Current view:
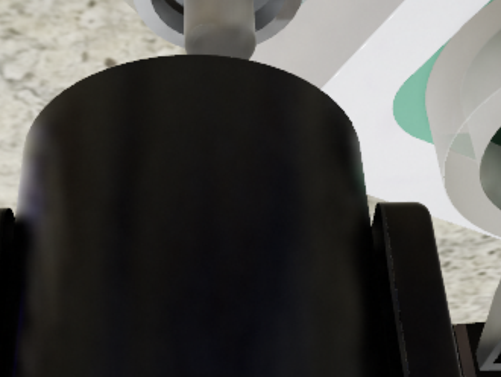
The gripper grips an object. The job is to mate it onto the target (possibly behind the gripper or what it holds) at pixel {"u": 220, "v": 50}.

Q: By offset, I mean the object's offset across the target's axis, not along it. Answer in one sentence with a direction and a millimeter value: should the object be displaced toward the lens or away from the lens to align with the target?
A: It should be displaced 1.7 mm toward the lens.
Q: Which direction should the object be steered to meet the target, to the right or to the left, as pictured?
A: It should be steered to the right.
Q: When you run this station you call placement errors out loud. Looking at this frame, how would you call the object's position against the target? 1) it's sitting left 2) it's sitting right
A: 1
